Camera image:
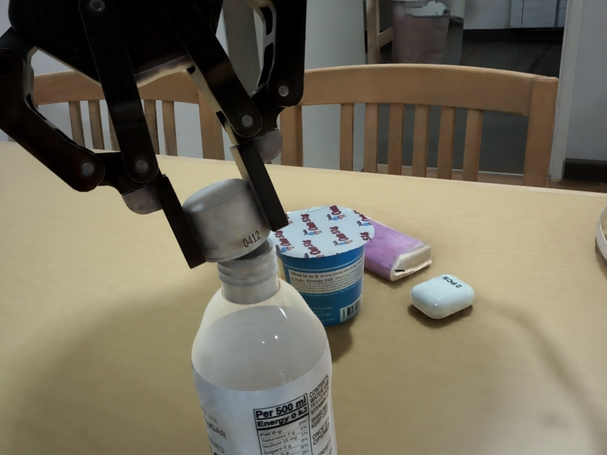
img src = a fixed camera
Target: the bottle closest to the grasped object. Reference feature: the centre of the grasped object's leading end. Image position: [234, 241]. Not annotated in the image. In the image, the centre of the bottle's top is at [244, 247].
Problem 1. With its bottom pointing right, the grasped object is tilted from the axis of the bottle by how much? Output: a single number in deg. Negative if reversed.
+12.5

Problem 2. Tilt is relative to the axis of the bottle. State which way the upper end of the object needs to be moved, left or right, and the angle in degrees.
Right, 12.5 degrees

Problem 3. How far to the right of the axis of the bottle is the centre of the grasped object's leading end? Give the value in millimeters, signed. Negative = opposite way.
-4

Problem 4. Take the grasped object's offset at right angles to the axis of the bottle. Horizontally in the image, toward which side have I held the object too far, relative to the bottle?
The left.

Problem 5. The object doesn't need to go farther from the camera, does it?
Yes, it does.

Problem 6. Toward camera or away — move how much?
4 mm away from the camera.

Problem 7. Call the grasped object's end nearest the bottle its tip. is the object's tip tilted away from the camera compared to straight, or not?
no

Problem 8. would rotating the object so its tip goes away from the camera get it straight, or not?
yes
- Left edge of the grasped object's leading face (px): [199, 255]
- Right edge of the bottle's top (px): [273, 243]
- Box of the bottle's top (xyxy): [216, 234, 273, 262]
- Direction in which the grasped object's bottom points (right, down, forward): [0.31, 0.85, 0.42]
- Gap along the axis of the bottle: 5 mm
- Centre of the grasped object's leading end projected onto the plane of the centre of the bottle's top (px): [236, 252]
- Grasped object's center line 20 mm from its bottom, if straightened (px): [228, 199]
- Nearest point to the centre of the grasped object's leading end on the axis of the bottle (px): [243, 236]
